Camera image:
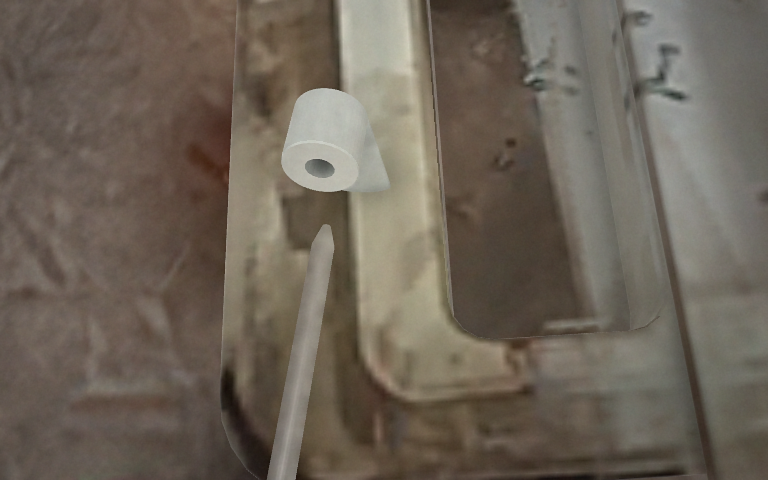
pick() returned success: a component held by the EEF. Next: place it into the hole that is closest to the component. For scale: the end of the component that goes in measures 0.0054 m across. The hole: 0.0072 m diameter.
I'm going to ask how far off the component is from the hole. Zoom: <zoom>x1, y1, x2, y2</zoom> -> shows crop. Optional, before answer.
<zoom>210, 130, 460, 380</zoom>
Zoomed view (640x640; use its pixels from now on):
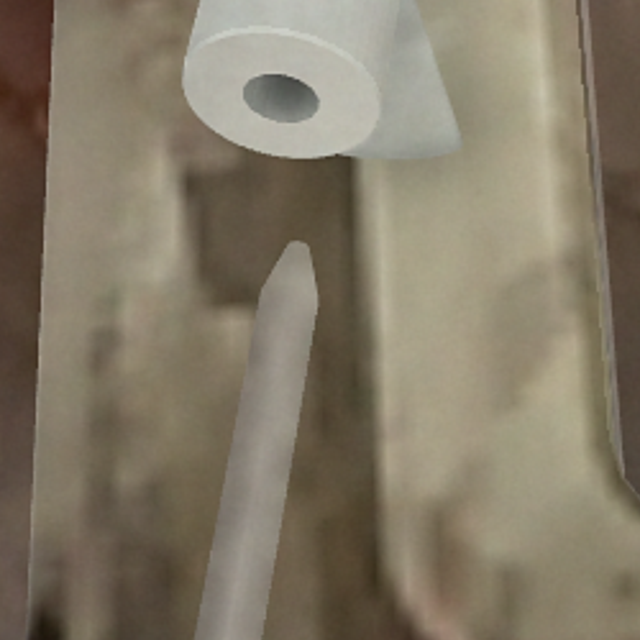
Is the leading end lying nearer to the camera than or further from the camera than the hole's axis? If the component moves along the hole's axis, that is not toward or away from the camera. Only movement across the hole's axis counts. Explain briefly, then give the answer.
Leading end at (299, 242), hole at (280, 98)
Gap along the axis ≈ 10.1 mm
Pushed straight in, it lands at (316, 155)
Its miss has a component of 48.3 px further from the camera
Scale that way ≈ 6.26 px/mm
Offset = 48.3 / 6.26 = 7.7 mm
Answer: Further
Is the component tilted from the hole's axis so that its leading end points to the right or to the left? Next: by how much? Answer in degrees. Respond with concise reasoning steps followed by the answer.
Leading end at (299, 242)
30 mm back along its center line: (244, 542)
If it were straight, that would be at (241, 541)
The difference has a component of 2.8 px to the right
At about 12.03 px/mm, that's 2.8 / 12.03 = 0.2 mm
Its back end leans asin(0.2 / 30) = 0° that way
Answer: 0°
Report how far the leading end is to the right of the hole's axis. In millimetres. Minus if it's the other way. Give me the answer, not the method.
4.3
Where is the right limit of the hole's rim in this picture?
(319, 107)
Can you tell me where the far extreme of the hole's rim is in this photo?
(276, 121)
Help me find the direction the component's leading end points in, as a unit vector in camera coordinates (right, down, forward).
[0.10, -0.85, 0.52]
